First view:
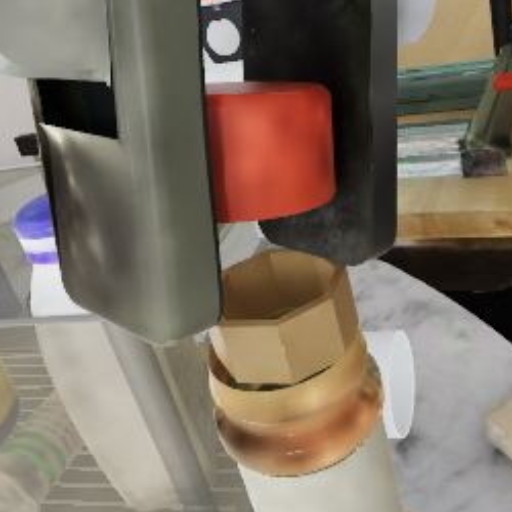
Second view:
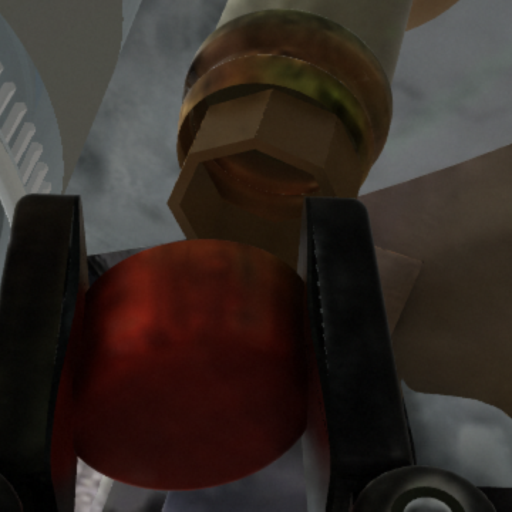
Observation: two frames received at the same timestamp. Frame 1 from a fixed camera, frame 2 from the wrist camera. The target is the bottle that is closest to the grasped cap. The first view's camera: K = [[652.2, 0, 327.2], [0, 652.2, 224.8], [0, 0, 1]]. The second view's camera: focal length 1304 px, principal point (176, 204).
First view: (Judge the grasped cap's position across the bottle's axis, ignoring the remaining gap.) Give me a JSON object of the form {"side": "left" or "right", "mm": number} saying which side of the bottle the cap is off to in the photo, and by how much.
{"side": "left", "mm": 1.1}
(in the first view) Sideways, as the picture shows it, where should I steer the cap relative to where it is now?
Further right
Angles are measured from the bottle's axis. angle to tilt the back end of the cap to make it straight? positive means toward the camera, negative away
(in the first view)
+9°
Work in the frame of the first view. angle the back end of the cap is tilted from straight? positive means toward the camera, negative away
-9°
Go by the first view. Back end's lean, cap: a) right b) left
a
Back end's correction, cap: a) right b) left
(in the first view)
b
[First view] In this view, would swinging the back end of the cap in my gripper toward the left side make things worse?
No
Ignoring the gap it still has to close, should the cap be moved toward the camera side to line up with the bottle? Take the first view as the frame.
No
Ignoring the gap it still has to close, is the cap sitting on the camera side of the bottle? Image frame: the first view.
Yes
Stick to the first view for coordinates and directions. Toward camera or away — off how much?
4.7 mm toward the camera.
